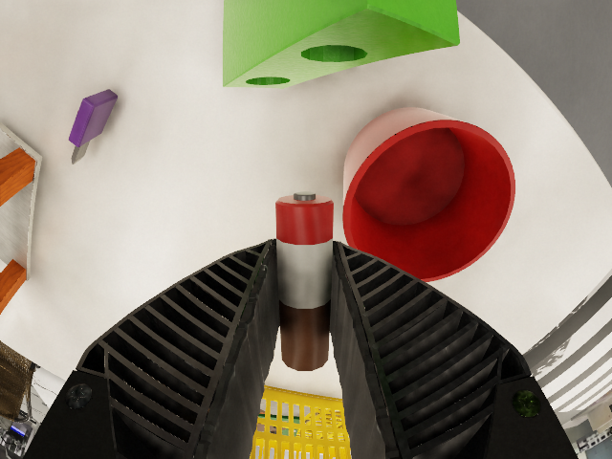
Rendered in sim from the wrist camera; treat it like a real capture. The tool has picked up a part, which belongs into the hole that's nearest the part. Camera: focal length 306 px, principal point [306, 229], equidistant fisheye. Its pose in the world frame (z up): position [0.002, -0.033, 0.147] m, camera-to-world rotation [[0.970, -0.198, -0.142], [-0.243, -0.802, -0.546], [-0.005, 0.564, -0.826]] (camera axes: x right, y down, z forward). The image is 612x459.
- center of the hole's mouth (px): [334, 54]
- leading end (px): [304, 192]
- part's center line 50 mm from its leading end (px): [305, 357]
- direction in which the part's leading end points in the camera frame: [0.00, -0.96, -0.27]
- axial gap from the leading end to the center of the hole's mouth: 35.0 mm
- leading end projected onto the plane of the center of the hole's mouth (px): [302, 50]
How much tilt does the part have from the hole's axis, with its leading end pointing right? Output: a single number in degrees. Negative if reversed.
+0.7
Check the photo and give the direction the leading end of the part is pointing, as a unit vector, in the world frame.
[0.23, 0.92, -0.32]
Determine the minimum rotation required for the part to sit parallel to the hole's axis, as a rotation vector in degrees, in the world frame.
[1, 0, 1]
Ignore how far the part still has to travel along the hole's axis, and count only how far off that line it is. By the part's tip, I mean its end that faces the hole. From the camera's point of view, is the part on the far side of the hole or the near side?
The near side
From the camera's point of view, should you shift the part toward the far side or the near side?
The far side
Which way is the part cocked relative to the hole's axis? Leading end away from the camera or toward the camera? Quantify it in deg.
away, 1.3 deg
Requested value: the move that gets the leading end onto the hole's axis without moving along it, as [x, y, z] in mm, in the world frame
[7.4, -2.9, -3.7]
